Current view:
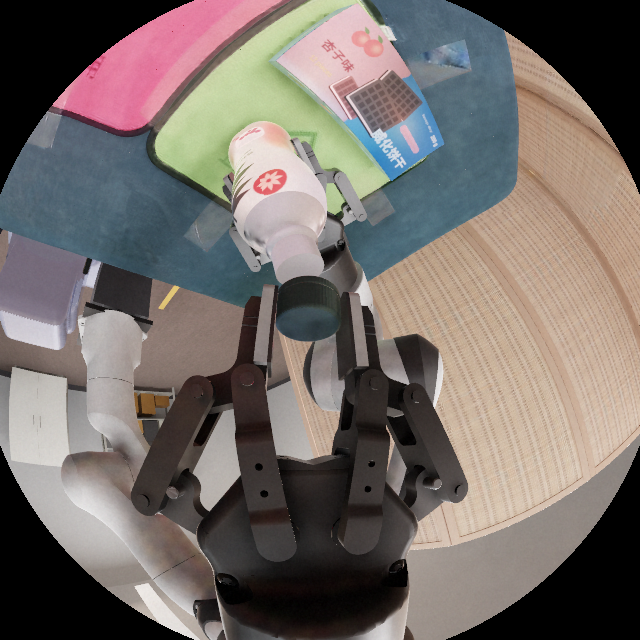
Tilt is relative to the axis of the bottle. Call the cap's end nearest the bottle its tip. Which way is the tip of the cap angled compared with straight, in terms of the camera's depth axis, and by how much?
Away from the camera, 11°
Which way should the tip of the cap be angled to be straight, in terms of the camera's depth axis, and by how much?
Toward the camera, 11°
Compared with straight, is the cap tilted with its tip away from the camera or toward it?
It's tilted with its tip away from the camera.
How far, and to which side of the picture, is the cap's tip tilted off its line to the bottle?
13° to the right
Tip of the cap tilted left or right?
Right
